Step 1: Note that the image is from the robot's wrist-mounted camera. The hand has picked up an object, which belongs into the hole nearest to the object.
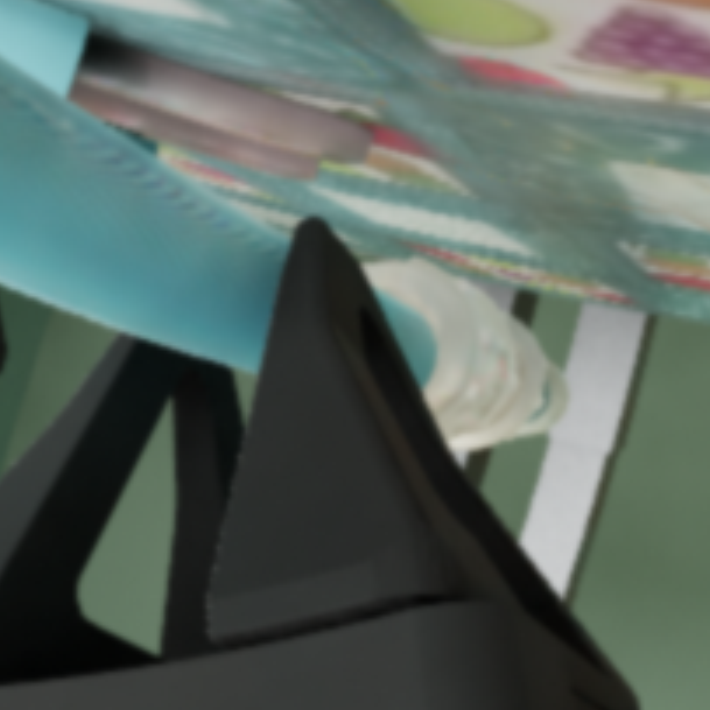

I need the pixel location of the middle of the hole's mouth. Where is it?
(385, 342)

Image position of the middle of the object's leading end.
(387, 356)

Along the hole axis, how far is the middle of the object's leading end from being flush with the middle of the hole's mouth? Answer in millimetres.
8 mm

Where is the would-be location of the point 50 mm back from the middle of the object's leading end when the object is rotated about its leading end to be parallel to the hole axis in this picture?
(292, 316)

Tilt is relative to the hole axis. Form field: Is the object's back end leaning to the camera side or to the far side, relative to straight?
The back end leans 6° to the far side.

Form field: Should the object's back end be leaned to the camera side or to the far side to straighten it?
The back end should be leaned 6° to the camera side.

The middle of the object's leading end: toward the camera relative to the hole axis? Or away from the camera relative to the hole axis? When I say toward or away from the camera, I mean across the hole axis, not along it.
Toward

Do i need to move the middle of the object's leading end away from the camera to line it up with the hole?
Yes

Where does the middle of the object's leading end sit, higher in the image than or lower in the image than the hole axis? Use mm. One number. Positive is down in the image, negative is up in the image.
2

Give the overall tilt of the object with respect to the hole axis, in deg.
6 deg
